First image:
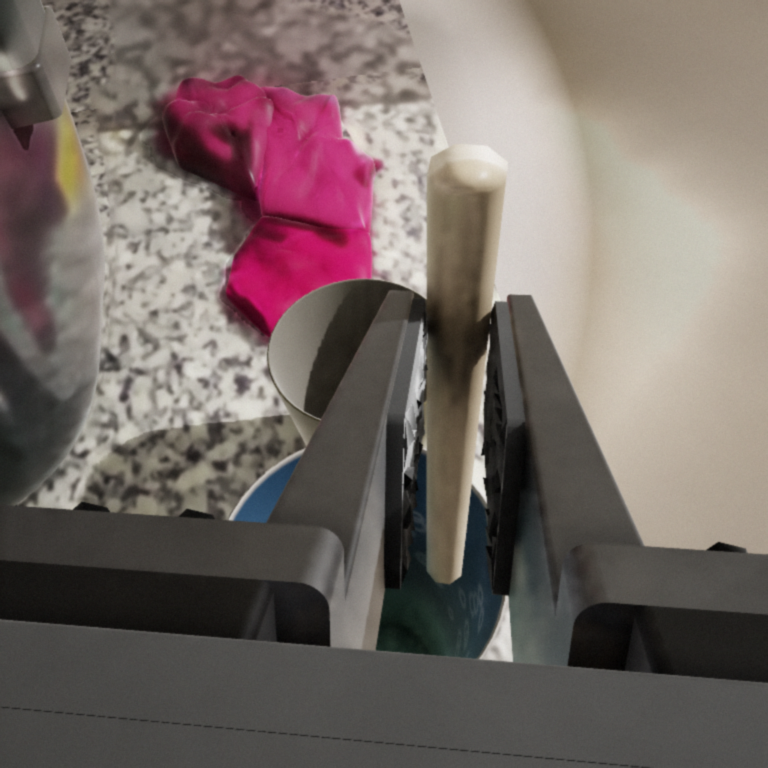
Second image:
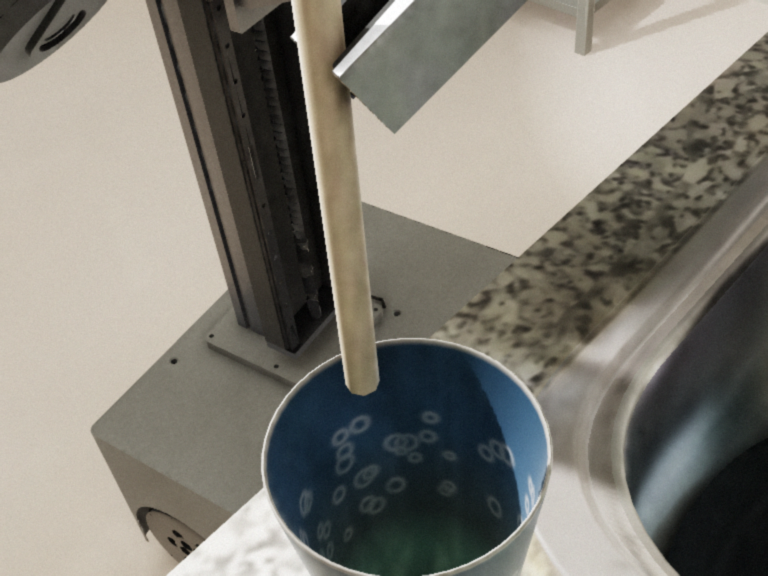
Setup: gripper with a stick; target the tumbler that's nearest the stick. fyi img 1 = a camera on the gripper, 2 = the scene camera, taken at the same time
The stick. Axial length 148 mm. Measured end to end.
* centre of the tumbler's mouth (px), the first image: (359, 563)
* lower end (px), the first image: (444, 566)
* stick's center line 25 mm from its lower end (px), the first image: (446, 533)
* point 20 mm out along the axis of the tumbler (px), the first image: (355, 537)
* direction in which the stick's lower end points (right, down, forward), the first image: [0.05, 0.55, 0.83]
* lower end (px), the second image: (362, 382)
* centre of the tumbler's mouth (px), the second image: (405, 446)
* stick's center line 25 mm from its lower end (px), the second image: (356, 330)
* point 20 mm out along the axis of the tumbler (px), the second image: (400, 406)
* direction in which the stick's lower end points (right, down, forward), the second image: [0.06, 0.70, 0.71]
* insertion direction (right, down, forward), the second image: [0.08, 0.70, 0.71]
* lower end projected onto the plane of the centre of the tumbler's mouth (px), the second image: (364, 392)
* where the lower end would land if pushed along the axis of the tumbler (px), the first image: (444, 572)
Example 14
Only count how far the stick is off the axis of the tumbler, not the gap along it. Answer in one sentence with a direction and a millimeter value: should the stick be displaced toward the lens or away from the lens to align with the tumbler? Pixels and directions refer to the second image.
It should be displaced 23.3 mm toward the lens.
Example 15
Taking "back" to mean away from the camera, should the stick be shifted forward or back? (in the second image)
forward
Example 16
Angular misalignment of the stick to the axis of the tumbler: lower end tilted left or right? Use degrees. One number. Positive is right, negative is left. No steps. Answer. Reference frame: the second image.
-1
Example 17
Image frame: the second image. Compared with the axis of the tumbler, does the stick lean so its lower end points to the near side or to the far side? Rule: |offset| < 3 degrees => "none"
none
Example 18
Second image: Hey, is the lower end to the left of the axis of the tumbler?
yes
